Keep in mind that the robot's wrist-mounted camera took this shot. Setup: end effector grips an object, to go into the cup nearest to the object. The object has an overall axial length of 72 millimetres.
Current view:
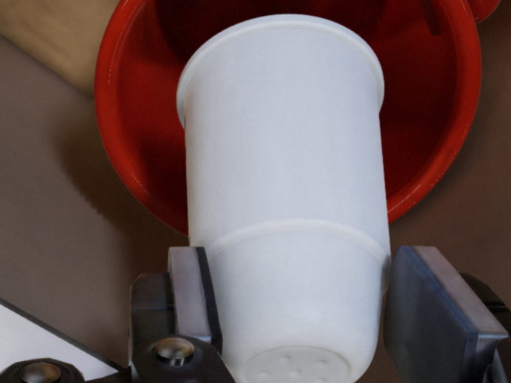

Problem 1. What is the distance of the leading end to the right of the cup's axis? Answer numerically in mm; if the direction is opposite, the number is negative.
-0.7

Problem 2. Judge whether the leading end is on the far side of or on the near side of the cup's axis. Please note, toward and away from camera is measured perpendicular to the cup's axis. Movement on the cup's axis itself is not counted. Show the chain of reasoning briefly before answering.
Leading end at [278, 91], cup at [282, 104]
Gap along the axis ≈ 8.6 mm
Pushed straight in, it lands at [276, 75]
Its miss has a component of 29.5 px to the near side
Scale that way ≈ 3.92 px/mm
Offset = 29.5 / 3.92 = 7.5 mm
So: near side

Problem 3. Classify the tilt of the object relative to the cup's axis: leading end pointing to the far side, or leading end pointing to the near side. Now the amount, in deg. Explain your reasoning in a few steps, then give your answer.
Leading end at [278, 91]
50 mm back along its center line: [288, 273]
If it were straight, that would be at [291, 213]
The difference has a component of 67.6 px to the far side
At about 4.36 px/mm, that's 67.6 / 4.36 = 15.5 mm
Its tail end leans asin(15.5 / 50) = 18° that way, so its leading end points to the near side
So: near side, 18°

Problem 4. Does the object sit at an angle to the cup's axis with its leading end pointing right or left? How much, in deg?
right, 2°
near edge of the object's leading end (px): [267, 11]
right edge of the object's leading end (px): [382, 78]
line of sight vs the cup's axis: 27°
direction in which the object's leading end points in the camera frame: [0.05, -0.83, 0.56]
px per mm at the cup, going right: 4.3
